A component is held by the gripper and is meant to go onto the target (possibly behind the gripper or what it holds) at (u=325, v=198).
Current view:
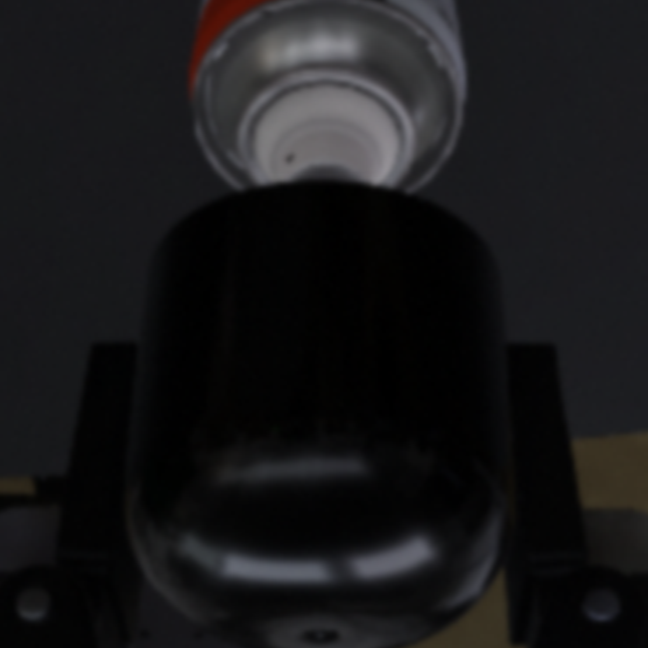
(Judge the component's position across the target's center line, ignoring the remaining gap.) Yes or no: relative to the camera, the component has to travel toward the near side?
No
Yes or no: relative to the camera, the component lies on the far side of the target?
No
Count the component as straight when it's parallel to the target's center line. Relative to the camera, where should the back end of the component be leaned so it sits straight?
Toward the camera
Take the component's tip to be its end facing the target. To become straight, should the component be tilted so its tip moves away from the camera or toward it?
It should be tilted so its tip moves away from the camera.
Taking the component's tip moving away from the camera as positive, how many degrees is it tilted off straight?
-11°
